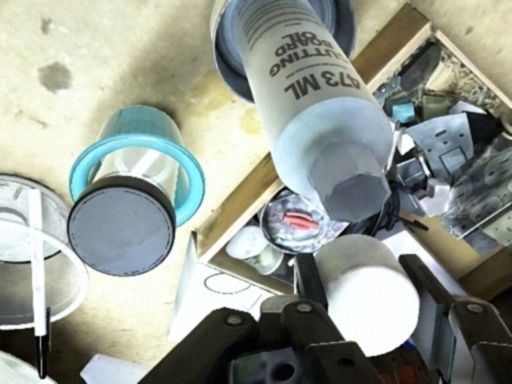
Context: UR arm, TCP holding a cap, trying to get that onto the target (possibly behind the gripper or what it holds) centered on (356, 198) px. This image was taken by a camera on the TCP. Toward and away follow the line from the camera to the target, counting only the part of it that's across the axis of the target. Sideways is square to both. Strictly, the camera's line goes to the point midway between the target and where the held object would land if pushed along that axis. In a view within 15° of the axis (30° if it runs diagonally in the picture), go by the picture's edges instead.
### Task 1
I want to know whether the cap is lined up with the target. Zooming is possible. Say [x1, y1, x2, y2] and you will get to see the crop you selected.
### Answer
[210, 60, 510, 360]
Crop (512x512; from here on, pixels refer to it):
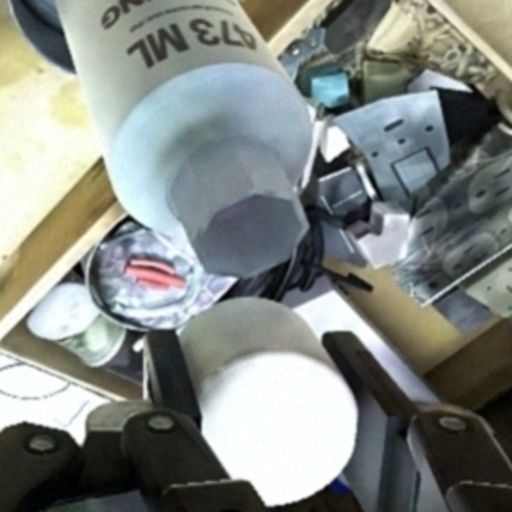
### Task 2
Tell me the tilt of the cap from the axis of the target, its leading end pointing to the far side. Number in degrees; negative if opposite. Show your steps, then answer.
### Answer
If it were straight, the cap would be seen about 55° from end-on
It's seen about 29° from end-on
Its tail end leans 55 - 29 = 26° to the near side, so its leading end points to the far side
Final answer: 26
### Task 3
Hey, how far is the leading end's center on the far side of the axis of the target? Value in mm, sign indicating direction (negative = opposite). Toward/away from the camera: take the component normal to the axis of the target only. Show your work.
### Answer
Leading end at (244, 367), target at (250, 236)
Gap along the axis ≈ 22.6 mm
Pushed straight on, it lands at (213, 291)
Its miss has a component of 37.1 px to the far side
Scale that way ≈ 2.99 px/mm
Offset = 37.1 / 2.99 = 12.4 mm
Final answer: 12.4
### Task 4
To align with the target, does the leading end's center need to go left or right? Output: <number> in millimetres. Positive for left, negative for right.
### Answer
-12.5
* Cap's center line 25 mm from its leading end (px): (270, 430)
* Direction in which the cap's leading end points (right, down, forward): [0.00, -0.29, 0.96]
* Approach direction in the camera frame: [-0.16, -0.65, 0.75]
